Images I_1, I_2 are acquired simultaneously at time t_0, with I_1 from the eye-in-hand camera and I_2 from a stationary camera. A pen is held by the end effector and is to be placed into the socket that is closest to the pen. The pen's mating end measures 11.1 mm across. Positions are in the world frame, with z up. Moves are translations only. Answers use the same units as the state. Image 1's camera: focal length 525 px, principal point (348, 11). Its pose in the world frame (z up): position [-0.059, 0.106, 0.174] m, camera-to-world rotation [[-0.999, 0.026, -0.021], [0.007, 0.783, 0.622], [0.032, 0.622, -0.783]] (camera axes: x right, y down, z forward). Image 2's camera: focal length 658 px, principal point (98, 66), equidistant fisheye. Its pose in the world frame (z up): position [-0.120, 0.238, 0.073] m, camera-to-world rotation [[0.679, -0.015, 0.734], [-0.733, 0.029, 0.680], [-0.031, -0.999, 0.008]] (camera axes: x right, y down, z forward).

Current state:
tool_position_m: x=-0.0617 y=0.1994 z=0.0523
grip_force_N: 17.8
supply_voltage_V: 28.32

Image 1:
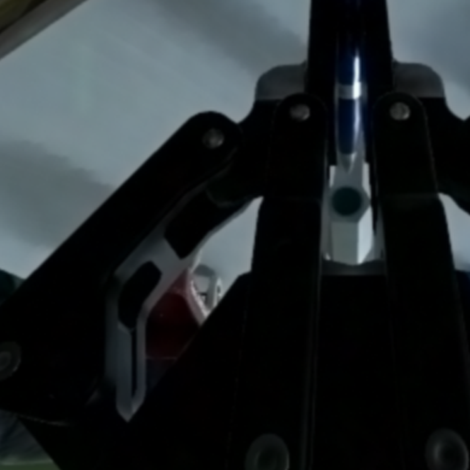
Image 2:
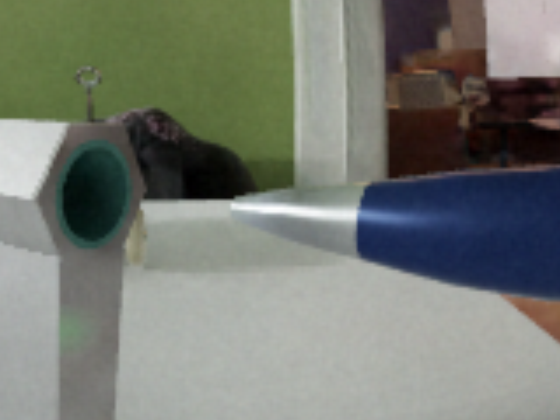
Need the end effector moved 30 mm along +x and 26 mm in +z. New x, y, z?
x=-0.0317 y=0.1994 z=0.0783
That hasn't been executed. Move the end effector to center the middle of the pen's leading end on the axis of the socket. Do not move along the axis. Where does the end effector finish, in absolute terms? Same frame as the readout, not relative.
x=-0.0610 y=0.1994 z=0.0517
